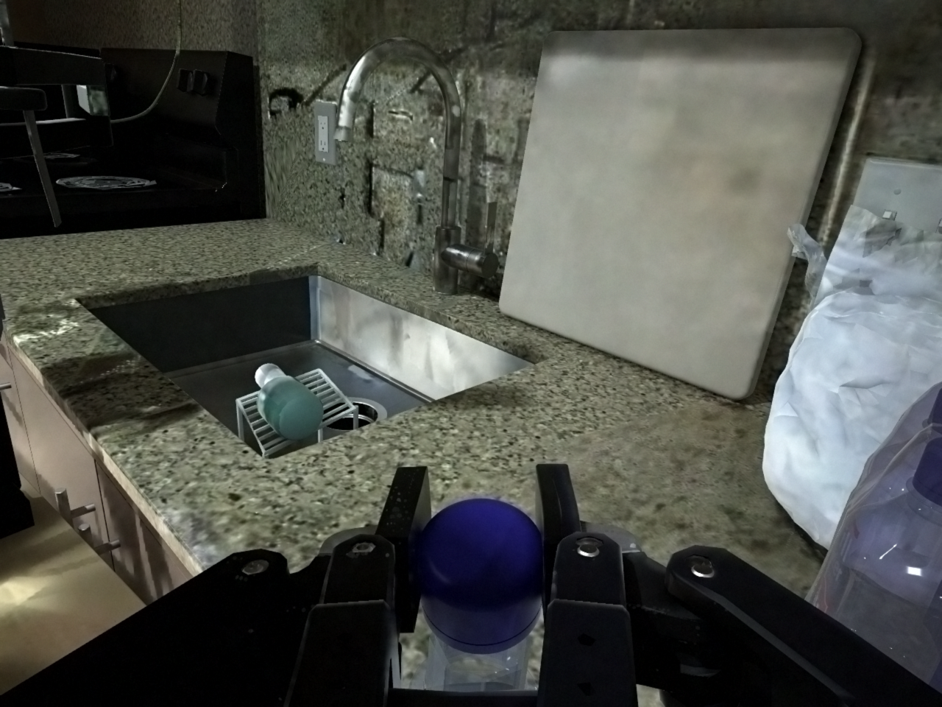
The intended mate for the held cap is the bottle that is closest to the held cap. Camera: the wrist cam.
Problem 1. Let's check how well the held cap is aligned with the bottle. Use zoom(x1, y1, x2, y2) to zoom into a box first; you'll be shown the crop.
zoom(330, 457, 580, 707)
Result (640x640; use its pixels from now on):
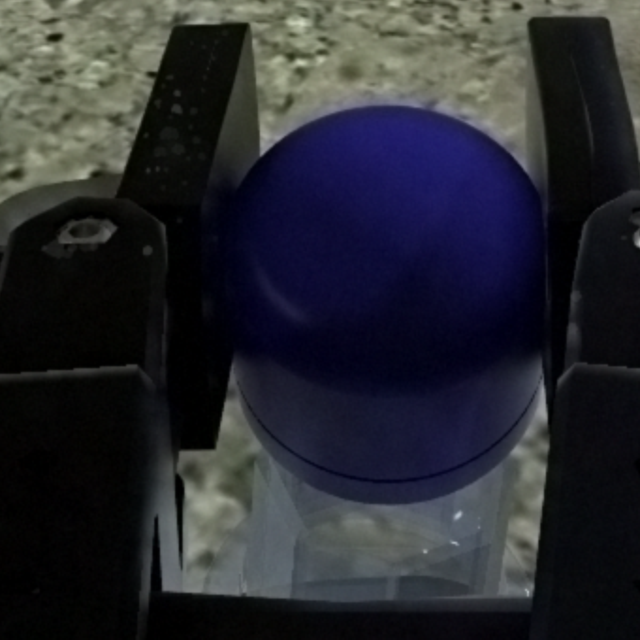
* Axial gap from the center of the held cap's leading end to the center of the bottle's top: 5.6 mm
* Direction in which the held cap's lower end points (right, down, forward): [0.02, 0.81, 0.59]
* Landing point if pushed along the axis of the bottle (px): (384, 400)
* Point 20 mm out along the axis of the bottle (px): (405, 288)

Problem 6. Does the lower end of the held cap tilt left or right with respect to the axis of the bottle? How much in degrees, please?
Right, 4.2°

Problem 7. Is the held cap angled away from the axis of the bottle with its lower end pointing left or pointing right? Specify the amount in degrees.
Right, 4.2°
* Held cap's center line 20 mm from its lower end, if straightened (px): (407, 181)

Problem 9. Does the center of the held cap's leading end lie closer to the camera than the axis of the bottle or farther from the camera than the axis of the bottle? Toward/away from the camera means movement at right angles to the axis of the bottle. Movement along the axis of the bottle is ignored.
Farther

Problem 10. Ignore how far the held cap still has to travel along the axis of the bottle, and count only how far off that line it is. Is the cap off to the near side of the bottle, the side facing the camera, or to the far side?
far
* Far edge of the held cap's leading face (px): (400, 224)
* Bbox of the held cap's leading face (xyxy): [234, 224, 544, 507]

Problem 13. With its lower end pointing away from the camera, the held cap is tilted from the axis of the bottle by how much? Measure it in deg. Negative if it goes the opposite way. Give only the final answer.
14.3

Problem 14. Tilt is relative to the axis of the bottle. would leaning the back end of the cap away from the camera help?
yes
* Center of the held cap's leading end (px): (388, 354)
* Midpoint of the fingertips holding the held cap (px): (391, 119)
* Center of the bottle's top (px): (386, 462)
